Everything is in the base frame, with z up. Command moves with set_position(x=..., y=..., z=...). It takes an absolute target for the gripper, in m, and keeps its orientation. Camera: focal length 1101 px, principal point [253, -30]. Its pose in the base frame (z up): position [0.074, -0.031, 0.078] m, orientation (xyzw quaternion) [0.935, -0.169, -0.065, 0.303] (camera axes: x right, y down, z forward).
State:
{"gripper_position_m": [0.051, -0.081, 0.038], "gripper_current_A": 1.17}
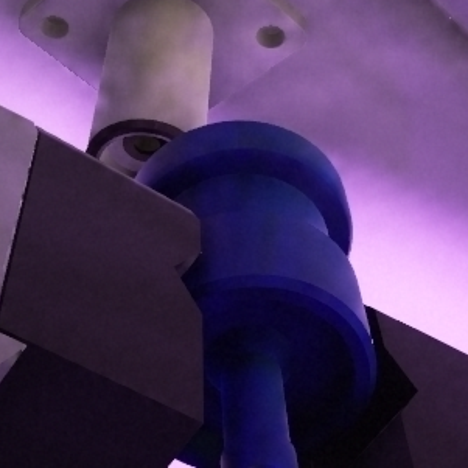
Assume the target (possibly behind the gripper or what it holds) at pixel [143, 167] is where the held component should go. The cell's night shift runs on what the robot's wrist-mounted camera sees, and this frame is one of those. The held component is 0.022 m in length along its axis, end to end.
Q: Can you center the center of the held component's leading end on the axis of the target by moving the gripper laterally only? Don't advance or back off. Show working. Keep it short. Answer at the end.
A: Now at [0.051, -0.081, 0.038]
Move by [-0.008, -0.002, 0.000]
x: 0.051 - 0.008 = 0.043
y: -0.081 - 0.002 = -0.083
z: 0.038 + 0.000 = 0.038
=> set_position(x=0.043, y=-0.083, z=0.038)
